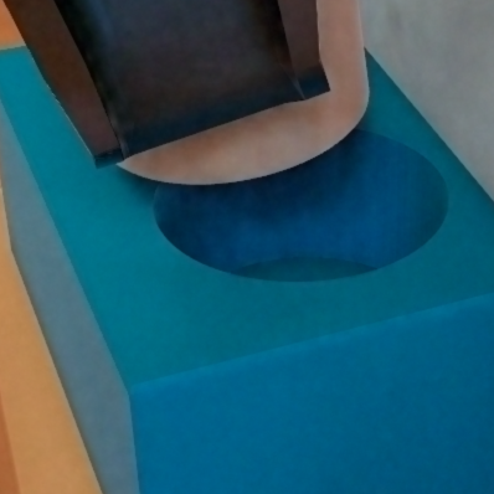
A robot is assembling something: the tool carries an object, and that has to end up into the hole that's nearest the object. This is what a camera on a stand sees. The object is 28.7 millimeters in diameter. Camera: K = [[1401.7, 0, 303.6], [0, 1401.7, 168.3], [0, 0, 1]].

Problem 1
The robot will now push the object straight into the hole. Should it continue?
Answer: Not yet. Swing the object's rear end 6° to the right, pivoting on its lower end. Move the object 7 mm to the right and 10 mm toward the viewer. Then guide it straight in.
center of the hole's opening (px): (300, 195)
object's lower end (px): (233, 112)
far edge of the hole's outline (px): (295, 124)
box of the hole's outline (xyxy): [153, 124, 449, 281]
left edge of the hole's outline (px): (152, 201)
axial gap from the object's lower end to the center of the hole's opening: 5 mm
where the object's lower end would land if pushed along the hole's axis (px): (235, 149)
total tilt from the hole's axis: 7°
